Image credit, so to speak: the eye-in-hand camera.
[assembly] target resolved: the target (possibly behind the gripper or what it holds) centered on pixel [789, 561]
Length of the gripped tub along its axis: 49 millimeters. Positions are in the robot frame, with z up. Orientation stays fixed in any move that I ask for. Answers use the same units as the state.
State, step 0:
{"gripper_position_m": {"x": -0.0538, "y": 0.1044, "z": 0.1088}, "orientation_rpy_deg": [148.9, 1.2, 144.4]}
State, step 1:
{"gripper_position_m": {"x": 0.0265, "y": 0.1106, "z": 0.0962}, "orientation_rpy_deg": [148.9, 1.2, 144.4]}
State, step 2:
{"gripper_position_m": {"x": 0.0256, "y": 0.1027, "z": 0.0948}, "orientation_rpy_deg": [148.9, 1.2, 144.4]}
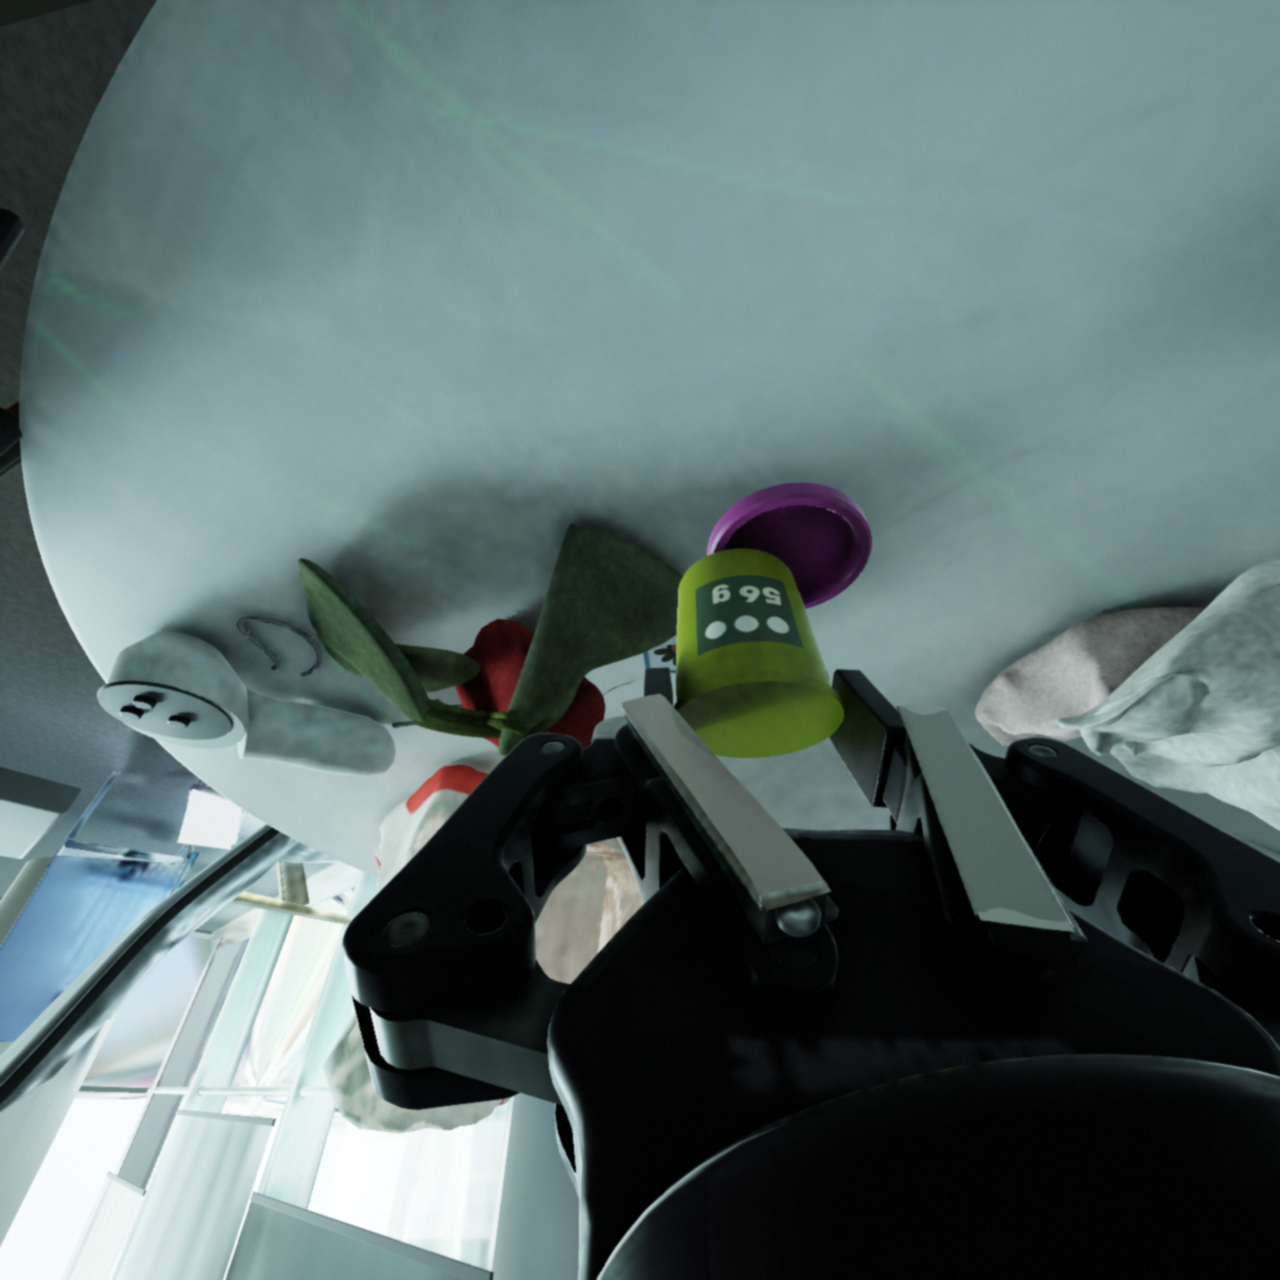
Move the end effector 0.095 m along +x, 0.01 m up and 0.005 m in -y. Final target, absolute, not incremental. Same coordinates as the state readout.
{"x": 0.1206, "y": 0.0977, "z": 0.1048}
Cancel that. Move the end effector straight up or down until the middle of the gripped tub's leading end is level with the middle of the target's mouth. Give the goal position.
{"x": 0.0256, "y": 0.1027, "z": 0.0924}
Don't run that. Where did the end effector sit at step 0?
{"x": -0.0538, "y": 0.1044, "z": 0.1088}
